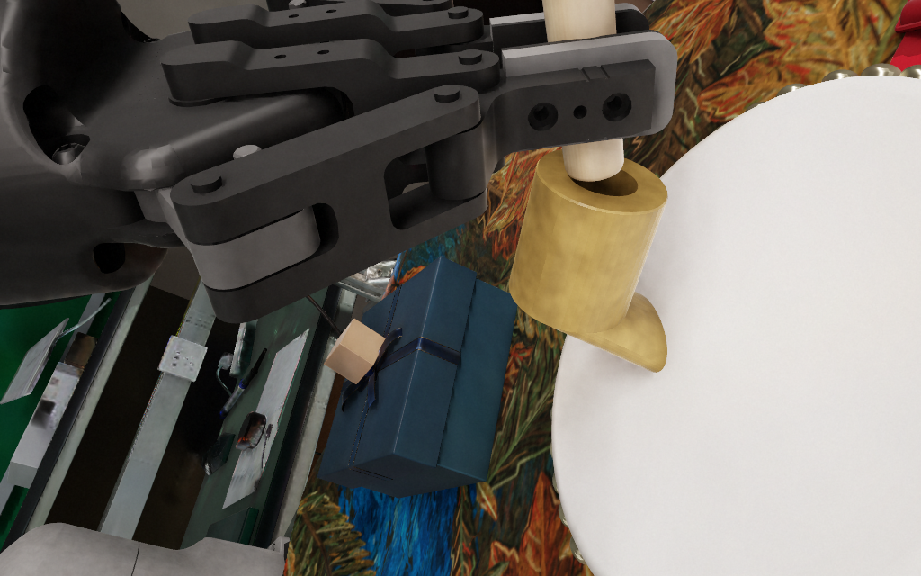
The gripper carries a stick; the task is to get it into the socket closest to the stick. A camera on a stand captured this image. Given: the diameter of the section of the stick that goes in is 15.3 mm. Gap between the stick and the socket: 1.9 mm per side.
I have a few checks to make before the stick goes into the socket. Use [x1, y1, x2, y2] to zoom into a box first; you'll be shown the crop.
[470, 0, 780, 310]
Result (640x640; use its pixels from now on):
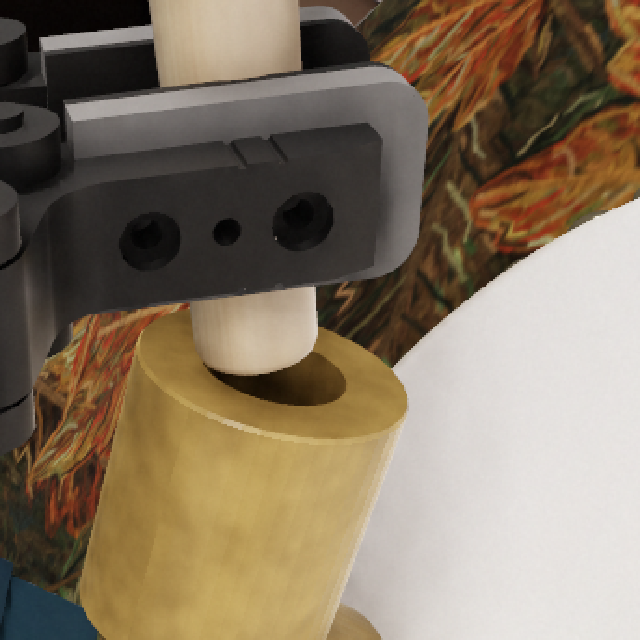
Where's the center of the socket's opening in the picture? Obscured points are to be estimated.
[273, 368]
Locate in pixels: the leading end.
[256, 348]
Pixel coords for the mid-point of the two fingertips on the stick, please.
[317, 142]
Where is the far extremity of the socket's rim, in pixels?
[281, 339]
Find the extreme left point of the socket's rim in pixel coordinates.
[200, 349]
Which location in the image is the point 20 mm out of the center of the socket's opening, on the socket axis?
[317, 220]
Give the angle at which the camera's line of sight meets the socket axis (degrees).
65 degrees
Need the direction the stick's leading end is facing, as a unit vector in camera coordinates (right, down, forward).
[0.19, 0.77, 0.60]
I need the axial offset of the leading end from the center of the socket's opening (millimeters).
3 mm
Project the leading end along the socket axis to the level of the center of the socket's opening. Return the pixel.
[249, 373]
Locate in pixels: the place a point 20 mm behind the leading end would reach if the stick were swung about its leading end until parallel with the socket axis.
[300, 195]
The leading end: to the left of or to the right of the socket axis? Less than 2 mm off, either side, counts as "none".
left
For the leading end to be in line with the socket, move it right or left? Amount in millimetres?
right, 3 mm
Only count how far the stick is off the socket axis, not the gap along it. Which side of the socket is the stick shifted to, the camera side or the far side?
The camera side, 3 mm.
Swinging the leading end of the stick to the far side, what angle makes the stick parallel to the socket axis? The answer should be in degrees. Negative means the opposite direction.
-8
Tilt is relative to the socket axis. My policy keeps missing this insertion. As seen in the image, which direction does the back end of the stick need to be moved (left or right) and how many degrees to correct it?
Right, 19 degrees
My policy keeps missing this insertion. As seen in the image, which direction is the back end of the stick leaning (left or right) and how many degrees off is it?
Left, 19 degrees
